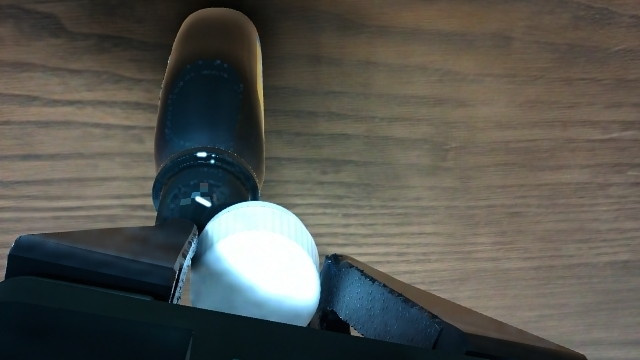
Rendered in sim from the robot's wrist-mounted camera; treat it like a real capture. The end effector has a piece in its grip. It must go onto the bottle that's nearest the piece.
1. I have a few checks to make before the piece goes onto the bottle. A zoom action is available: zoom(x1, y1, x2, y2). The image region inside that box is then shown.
zoom(100, 40, 420, 360)
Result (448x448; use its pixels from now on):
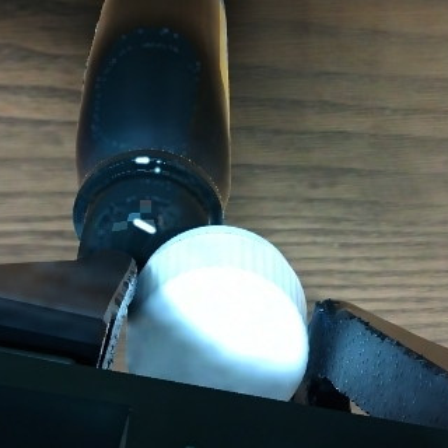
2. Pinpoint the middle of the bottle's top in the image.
(143,267)
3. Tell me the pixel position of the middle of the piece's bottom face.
(217,300)
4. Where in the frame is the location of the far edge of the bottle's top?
(141,318)
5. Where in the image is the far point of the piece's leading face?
(212,372)
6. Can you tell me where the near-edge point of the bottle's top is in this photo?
(145,212)
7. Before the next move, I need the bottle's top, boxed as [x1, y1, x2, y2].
[76, 212, 209, 317]
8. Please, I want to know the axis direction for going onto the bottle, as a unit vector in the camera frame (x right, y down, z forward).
[-0.08, -0.54, 0.84]
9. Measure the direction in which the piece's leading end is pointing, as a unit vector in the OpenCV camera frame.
[-0.09, -0.32, 0.94]
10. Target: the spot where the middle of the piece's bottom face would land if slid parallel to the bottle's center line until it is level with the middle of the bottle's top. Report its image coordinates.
(217,273)
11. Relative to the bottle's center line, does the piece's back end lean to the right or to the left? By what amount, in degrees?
1° left
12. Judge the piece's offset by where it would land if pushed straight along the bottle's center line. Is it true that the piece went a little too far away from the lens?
Yes
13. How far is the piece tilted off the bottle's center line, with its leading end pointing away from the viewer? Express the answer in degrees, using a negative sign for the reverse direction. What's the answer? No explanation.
14
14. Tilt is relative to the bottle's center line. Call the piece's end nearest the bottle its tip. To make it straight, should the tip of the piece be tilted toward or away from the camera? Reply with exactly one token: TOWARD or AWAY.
TOWARD
